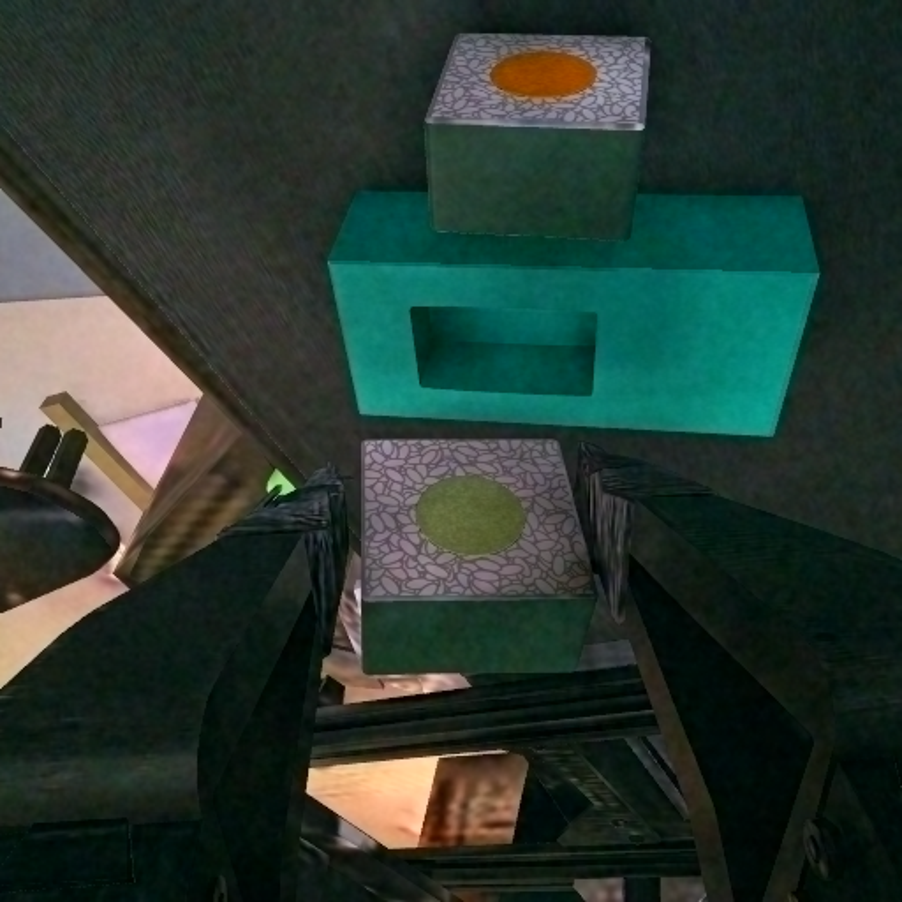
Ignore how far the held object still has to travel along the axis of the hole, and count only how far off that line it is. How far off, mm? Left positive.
4.8 mm

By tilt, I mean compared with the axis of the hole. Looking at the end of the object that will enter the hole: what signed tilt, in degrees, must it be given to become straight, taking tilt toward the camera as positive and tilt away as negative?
5°

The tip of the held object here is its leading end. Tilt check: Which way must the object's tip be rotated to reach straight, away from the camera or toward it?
The tip must be rotated 5° toward the camera.

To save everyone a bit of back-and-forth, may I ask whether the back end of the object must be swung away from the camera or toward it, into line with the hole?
Away

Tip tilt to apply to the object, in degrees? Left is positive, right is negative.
-12°

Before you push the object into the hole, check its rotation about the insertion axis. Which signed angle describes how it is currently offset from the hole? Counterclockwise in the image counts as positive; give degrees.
-8°

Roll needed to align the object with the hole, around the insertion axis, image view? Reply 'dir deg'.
ccw 8

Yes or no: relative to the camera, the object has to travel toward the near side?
Yes

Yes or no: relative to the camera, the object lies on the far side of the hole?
Yes

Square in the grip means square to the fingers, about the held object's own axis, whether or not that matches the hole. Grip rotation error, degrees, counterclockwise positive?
-5°

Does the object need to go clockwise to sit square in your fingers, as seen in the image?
No
